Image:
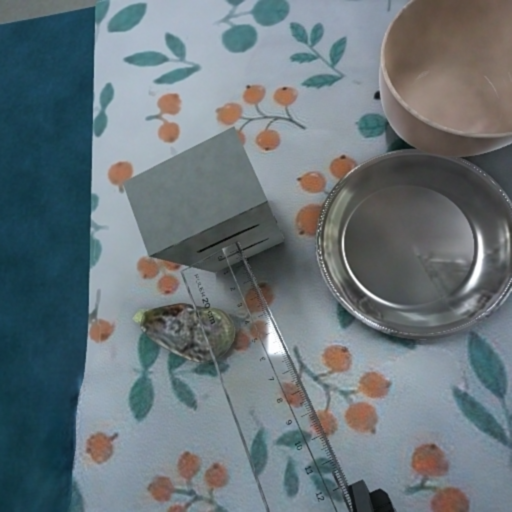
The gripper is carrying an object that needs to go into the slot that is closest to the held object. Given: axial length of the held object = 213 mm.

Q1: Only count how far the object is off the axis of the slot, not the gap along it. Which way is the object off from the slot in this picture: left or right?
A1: left
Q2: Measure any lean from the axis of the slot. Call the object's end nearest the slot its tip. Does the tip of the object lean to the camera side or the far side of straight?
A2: It leans to the far side, by 12°.
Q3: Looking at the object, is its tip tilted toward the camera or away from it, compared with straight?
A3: away
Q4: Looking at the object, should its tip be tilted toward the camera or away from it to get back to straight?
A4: toward
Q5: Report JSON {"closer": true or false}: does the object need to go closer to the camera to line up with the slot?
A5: {"closer": false}
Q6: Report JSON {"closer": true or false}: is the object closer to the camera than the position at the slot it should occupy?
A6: {"closer": true}
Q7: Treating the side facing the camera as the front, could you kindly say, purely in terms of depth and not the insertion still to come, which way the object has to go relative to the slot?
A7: Toward the back
